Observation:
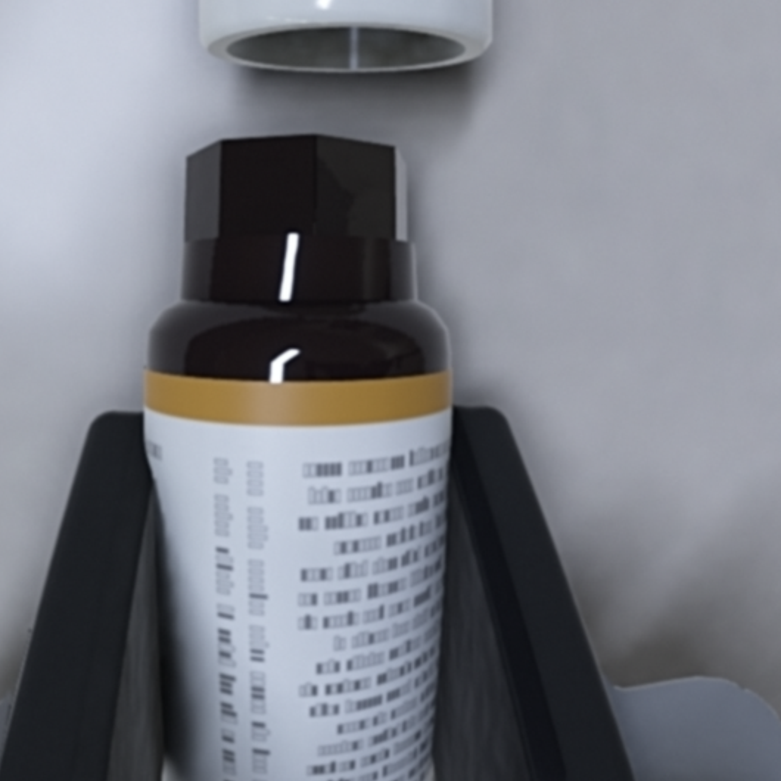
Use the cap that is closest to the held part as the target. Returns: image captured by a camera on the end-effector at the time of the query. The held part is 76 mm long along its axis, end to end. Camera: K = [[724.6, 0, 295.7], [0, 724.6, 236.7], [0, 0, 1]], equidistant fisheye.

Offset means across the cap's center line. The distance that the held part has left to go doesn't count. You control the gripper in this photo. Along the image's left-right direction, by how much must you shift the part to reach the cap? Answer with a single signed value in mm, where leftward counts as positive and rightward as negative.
-3.8 mm
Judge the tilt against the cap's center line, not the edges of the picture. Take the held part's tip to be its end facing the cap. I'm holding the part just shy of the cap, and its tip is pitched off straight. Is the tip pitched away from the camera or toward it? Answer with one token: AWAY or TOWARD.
AWAY
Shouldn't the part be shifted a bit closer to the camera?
Yes
